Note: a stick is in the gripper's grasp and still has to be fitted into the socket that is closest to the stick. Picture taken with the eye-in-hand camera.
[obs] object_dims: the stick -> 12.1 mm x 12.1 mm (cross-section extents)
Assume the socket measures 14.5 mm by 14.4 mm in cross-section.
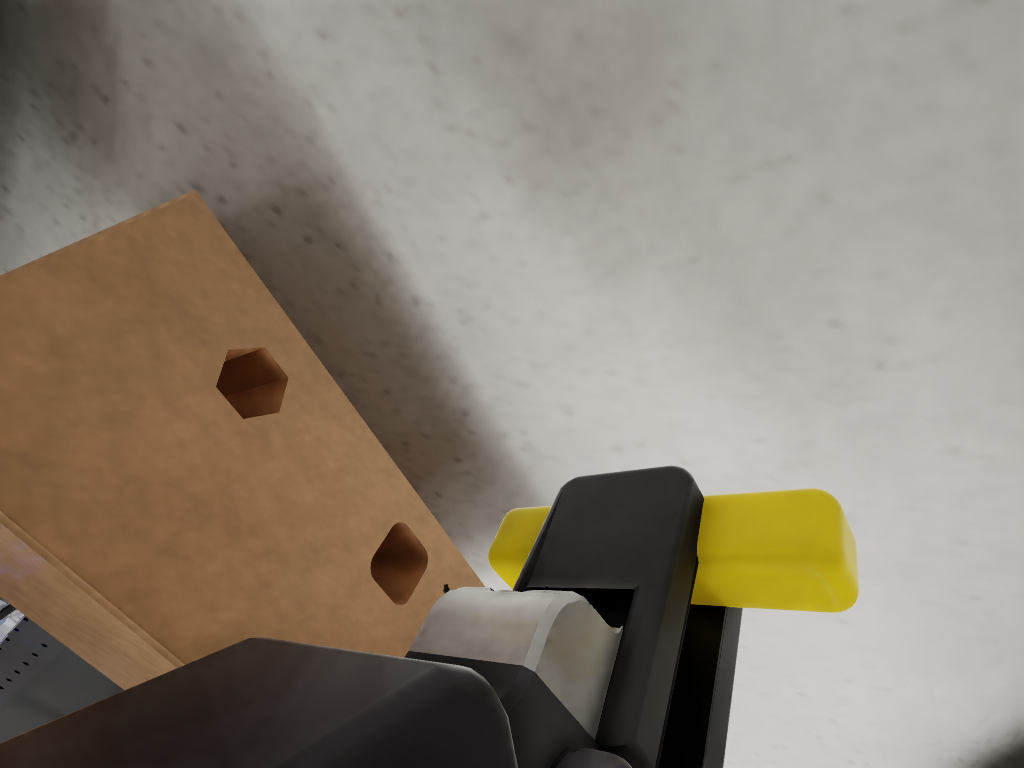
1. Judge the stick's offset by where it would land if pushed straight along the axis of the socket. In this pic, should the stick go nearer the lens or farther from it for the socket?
Farther
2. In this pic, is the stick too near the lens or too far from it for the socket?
Too near
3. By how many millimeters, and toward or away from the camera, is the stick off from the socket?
8.2 mm toward the camera.
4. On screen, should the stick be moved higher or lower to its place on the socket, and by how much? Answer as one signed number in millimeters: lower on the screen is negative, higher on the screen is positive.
-2.0 mm
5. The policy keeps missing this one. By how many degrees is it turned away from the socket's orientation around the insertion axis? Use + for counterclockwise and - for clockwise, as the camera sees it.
4.9°
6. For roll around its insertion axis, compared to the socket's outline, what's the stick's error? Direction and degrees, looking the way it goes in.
Counterclockwise 4.9°
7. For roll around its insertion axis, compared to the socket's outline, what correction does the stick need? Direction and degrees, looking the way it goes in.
Clockwise 4.9°
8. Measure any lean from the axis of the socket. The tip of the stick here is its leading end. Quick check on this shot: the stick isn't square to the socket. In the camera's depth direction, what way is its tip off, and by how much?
Away from the camera, 5.7°
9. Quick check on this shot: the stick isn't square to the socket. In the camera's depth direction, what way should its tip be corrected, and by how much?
Toward the camera, 5.7°
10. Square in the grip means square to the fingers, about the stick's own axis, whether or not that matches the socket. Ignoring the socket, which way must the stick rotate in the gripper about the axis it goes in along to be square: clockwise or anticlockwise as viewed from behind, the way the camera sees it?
clockwise
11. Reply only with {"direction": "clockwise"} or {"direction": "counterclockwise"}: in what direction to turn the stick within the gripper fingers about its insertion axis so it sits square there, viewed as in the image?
{"direction": "clockwise"}
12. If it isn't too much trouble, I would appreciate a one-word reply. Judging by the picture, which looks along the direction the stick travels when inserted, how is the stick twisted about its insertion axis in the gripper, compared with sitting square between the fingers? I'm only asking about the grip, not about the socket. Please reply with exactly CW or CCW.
CCW
